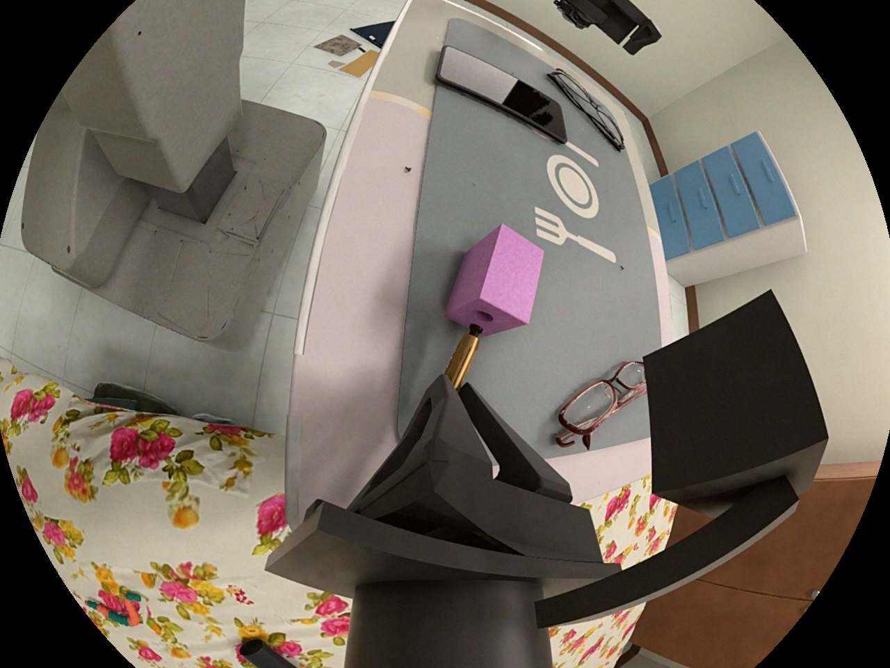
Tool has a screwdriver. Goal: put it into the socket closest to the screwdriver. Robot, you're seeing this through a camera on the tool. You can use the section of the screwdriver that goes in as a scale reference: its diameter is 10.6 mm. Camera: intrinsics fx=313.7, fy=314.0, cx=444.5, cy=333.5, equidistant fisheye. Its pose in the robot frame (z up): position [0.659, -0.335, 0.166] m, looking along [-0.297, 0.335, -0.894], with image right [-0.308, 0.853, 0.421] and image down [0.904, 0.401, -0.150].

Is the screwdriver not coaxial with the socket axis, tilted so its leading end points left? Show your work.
Leading end at (476, 326)
30 mm back along its center line: (453, 377)
If it were straight, that would be at (460, 379)
The difference has a component of 7.0 px left
At about 1.96 px/mm, that's 7.0 / 1.96 = 3.6 mm
Its rear end leans asin(3.6 / 30) = 7° that way, so its leading end points right
Final answer: No
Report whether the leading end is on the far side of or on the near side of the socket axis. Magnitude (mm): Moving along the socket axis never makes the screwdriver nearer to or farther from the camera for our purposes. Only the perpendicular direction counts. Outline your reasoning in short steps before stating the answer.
Leading end at (476, 326), socket at (482, 316)
Gap along the axis ≈ 6.1 mm
Pushed straight in, it lands at (479, 316)
Its miss has a component of 1.3 px to the far side
Scale that way ≈ 0.7 px/mm
Offset = 1.3 / 0.7 = 1.9 mm
Final answer: Far side, 1.9 mm
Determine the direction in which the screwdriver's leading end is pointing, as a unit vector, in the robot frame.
[-0.99, 0.11, 0.05]
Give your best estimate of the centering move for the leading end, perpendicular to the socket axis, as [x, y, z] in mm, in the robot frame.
[0.0, 0.1, 2.0]
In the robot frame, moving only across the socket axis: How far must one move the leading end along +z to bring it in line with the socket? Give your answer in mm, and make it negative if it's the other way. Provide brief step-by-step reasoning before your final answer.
Move right ≈ 1.0 mm, along [0.00, 0.90, 0.44]
Move to the far side ≈ -1.8 mm, along [0.00, 0.44, -0.90]
z: 1.0 × 0.44 + -1.8 × -0.9 = 2.1 mm
Final answer: 2.1
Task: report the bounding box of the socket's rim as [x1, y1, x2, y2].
[470, 310, 493, 321]
